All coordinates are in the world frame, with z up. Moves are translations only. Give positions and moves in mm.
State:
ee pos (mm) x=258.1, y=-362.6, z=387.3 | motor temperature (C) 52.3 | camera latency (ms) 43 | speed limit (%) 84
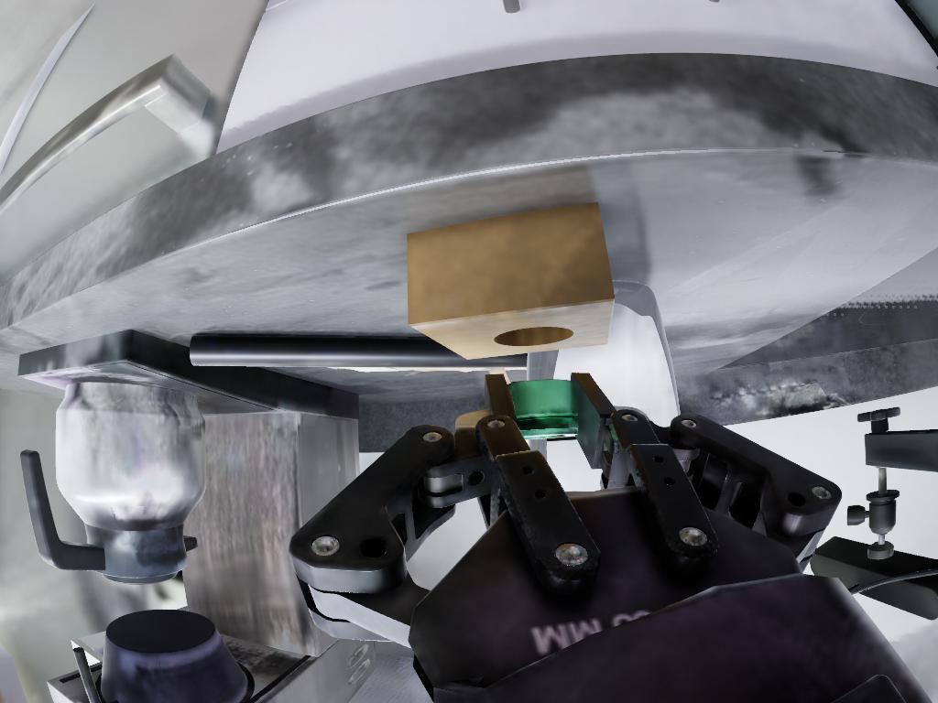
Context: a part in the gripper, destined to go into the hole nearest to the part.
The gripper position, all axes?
x=258.1, y=-362.6, z=387.3

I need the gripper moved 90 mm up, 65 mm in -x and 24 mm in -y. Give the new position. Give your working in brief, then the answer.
Now at x=258.1, y=-362.6, z=387.3
Move by x=-65.0, y=-24.0, z=90.0
x: 258.1 - 65.0 = 193.1
y: -362.6 - 24.0 = -386.6
z: 387.3 + 90.0 = 477.3
Answer: x=193.1, y=-386.6, z=477.3
